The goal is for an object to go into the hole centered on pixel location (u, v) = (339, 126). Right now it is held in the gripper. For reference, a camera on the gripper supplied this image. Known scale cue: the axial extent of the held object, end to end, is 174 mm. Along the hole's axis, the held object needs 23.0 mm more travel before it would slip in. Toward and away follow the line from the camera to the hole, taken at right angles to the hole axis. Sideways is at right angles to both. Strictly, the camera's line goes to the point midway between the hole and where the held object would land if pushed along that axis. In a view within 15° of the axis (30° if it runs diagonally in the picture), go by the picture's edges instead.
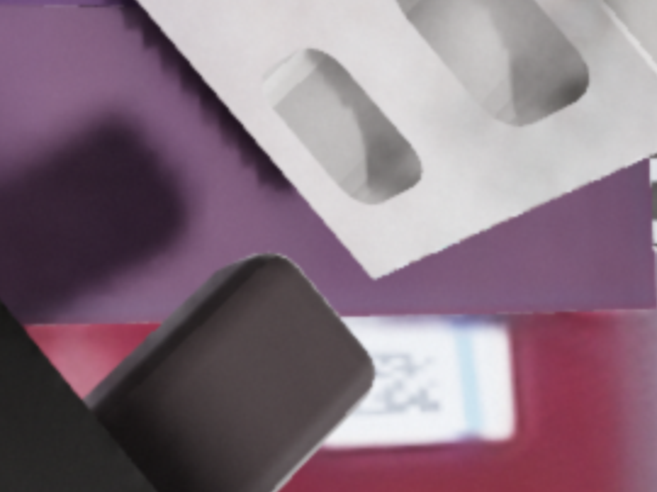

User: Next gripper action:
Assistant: Shift the object 14.5 mm left and 3.1 mm towards the camera. Then guide it straight in.

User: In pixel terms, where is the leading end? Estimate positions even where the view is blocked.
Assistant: (311, 312)

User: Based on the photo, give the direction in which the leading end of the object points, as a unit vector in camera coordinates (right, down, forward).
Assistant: [0.68, -0.57, 0.46]

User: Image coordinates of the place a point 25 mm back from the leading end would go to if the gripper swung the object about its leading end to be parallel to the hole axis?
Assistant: (193, 439)

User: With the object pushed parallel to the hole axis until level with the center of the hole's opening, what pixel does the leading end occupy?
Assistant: (407, 210)

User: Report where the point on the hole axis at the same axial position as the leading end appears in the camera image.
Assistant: (239, 225)
